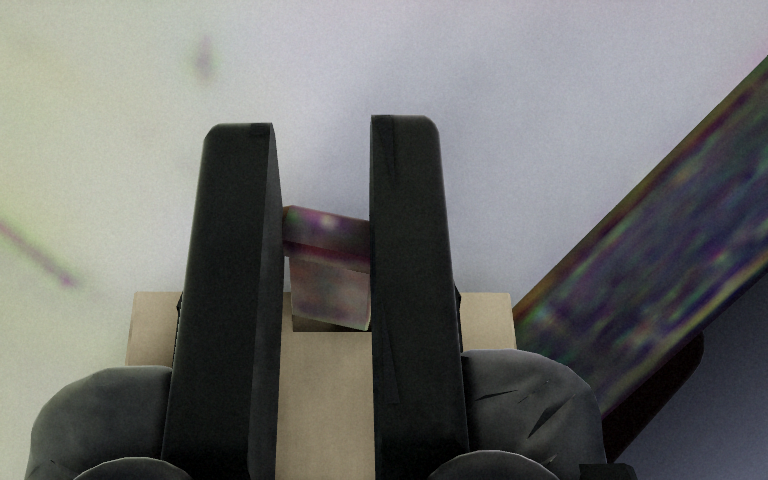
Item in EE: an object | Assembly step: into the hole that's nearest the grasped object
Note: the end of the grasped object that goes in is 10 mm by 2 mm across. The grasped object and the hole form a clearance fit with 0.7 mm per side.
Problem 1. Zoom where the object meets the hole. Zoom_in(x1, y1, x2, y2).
zoom_in(270, 180, 480, 390)
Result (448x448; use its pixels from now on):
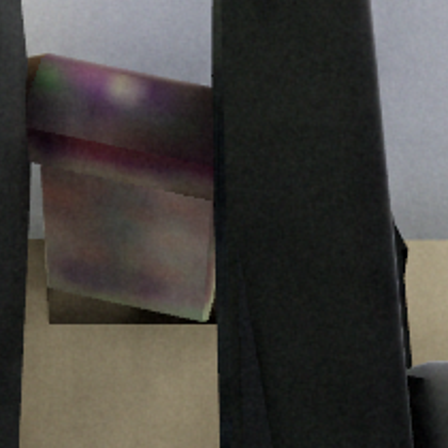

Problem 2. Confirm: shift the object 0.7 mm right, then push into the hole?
No. Swing the object's rear end 2° toward the camera, pivoting on its leading end. Twist it 15° counterclockwise, as seen from its rear end. Then make that move, and slide it straight in.

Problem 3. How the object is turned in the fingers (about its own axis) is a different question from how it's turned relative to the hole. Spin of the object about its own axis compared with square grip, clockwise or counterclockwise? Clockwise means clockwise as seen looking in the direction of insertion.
Clockwise

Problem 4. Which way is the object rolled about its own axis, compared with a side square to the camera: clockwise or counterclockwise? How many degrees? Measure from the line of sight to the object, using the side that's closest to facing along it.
14° clockwise
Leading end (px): (129,293)
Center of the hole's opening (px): (140,298)
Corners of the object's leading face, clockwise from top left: (54,262), (213,297), (206,325), (45,290)
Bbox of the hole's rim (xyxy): [45, 273, 235, 324]
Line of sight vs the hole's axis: 28°
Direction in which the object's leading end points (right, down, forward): [-0.05, 0.58, 0.81]
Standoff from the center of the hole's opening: 1.0 mm
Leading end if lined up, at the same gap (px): (141,291)
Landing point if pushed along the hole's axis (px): (129,301)
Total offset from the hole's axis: 0.7 mm
